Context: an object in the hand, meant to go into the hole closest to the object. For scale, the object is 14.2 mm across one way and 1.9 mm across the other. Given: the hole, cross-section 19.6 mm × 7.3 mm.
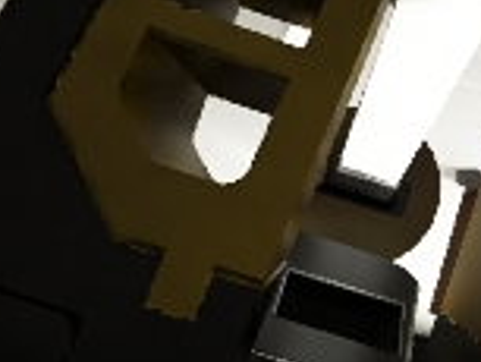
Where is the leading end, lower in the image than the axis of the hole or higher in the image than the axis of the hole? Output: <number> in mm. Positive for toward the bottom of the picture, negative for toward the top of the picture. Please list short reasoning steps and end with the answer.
Leading end at (366, 175), hole at (360, 186)
Gap along the axis ≈ 8.6 mm
Pushed straight in, it lands at (364, 180)
Its miss has a component of 6.0 px toward the top of the picture
Scale that way ≈ 4.13 px/mm
Offset = 6.0 / 4.13 = 1.5 mm
=> -1.5
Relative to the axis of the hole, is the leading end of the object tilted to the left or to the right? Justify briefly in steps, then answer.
Leading end at (366, 175)
50 mm back along its center line: (394, 116)
If it were straight, that would be at (384, 141)
The difference has a component of 9.8 px to the right
At about 5.15 px/mm, that's 9.8 / 5.15 = 1.9 mm
Its tail end leans asin(1.9 / 50) = 2° that way, so its leading end points to the left
=> left
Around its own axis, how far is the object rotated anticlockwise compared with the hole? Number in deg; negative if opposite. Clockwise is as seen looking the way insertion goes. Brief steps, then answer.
Across its leading end, its midline runs from (337, 167) to (396, 184)
Matched to the hole, that would run from (337, 166) to (395, 184)
So it's rolled about 1° anticlockwise
=> +1
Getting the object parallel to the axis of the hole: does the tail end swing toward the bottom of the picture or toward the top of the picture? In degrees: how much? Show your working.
Leading end at (366, 175)
50 mm back along its center line: (394, 116)
If it were straight, that would be at (384, 141)
The difference has a component of 25.4 px toward the top of the picture
At about 5.08 px/mm, that's 25.4 / 5.08 = 5.0 mm
Its tail end leans asin(5.0 / 50) = 6° that way, so its leading end points toward the bottom of the picture
=> 6° down
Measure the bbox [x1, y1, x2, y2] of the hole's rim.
[316, 159, 403, 213]
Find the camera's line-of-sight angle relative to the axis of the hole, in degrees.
8
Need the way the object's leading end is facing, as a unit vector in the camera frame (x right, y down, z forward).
[-0.21, 0.23, 0.95]
